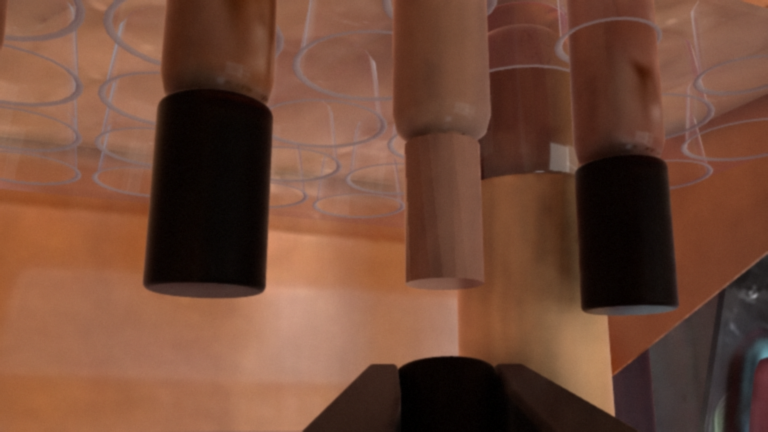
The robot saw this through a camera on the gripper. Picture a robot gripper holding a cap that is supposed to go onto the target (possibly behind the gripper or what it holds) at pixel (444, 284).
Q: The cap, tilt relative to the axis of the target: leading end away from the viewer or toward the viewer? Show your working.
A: If it were straight, the cap would be seen about 88° from end-on
It's seen about 74° from end-on
Its back end leans 88 - 74 = 14° toward the viewer, so its leading end points away from the viewer
Answer: away
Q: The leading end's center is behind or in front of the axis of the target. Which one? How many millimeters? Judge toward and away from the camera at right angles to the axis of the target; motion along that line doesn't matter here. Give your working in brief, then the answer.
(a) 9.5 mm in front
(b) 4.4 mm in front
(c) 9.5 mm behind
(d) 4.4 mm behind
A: Leading end at (445, 369), target at (444, 284)
Gap along the axis ≈ 11.3 mm
Pushed straight on, it lands at (444, 293)
Its miss has a component of 9.7 px away from the viewer
Scale that way ≈ 1.02 px/mm
Offset = 9.7 / 1.02 = 9.5 mm
Answer: c
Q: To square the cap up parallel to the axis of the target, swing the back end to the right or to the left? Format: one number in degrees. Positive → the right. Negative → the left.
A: -2
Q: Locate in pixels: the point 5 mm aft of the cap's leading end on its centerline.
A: (447, 403)
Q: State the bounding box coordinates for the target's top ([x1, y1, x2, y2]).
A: [404, 277, 483, 290]
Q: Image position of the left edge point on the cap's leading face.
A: (396, 371)
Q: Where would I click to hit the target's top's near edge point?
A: (444, 277)
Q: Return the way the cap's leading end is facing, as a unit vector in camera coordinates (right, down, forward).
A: [-0.01, -0.88, 0.47]
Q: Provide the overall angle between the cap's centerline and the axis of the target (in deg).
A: 14
